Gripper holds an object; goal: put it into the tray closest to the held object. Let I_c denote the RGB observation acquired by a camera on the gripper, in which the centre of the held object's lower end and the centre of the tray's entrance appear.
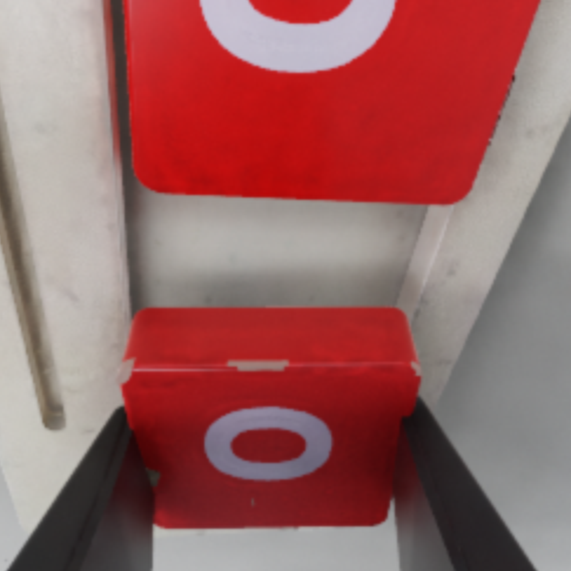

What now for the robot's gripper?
Tilt the object's tail end 5 degrees to the right and 3 degrees further from the camera, pivoting on its leading end. Roll it 6 degrees clockwise, as seen from its tail end. Move the object 1.6 mm further from the camera. Then push it straight in.
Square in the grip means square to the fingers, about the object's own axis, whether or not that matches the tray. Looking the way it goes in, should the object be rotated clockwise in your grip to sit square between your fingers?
No
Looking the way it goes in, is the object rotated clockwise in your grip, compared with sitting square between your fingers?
Yes
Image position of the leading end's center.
(270, 398)
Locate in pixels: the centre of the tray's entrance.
(263, 390)
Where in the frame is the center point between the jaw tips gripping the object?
(279, 437)
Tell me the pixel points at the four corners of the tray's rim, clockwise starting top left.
(112, 147), (467, 168), (340, 514), (140, 524)
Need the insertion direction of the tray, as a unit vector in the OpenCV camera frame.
[-0.12, -0.70, 0.71]
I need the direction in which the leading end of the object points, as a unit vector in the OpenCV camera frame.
[-0.04, -0.67, 0.74]
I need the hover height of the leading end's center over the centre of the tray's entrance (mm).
2.8 mm
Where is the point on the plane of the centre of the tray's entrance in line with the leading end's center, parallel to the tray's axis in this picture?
(268, 381)
